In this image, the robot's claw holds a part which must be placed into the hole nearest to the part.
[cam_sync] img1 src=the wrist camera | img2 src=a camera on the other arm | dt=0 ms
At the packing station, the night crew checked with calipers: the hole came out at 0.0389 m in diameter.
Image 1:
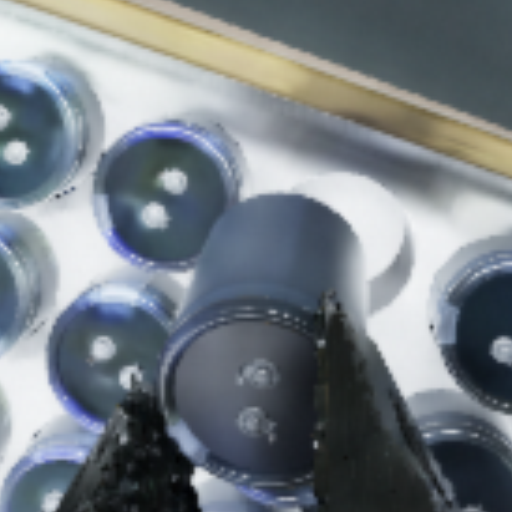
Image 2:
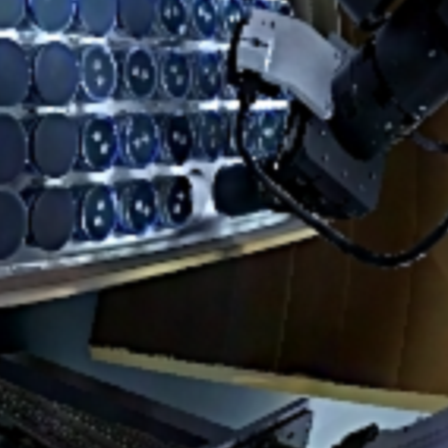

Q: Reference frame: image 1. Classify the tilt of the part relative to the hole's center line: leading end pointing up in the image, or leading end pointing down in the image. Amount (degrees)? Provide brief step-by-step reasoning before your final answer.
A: Leading end at (284, 265)
50 mm back along its center line: (257, 403)
If it were straight, that would be at (265, 340)
The difference has a component of 66.2 px down in the image
At about 5.69 px/mm, that's 66.2 / 5.69 = 11.6 mm
Its tail end leans asin(11.6 / 50) = 13° that way, so its leading end points up in the image
Answer: 13° up

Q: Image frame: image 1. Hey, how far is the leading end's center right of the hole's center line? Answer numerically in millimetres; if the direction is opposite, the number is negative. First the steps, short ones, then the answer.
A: Leading end at (284, 265), hole at (340, 247)
Gap along the axis ≈ 27.4 mm
Pushed straight in, it lands at (291, 239)
Its miss has a component of 49.3 px left
Scale that way ≈ 3.78 px/mm
Offset = 49.3 / 3.78 = 13.0 mm
Answer: -13.0
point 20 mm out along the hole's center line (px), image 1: (340, 266)
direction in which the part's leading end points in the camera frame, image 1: [0.17, -0.25, 0.95]
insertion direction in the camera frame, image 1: [0.14, -0.02, 0.99]
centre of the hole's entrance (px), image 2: (194, 195)
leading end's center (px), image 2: (229, 192)
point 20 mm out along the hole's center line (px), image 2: (213, 196)
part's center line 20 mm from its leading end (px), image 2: (249, 186)
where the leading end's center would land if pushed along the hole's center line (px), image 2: (203, 190)

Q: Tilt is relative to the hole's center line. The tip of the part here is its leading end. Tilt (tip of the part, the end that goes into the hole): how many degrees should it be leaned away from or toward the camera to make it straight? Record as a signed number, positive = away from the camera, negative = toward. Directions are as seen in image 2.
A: -4°

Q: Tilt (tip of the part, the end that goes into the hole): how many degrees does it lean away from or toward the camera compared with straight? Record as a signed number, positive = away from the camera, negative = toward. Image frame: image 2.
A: 4°
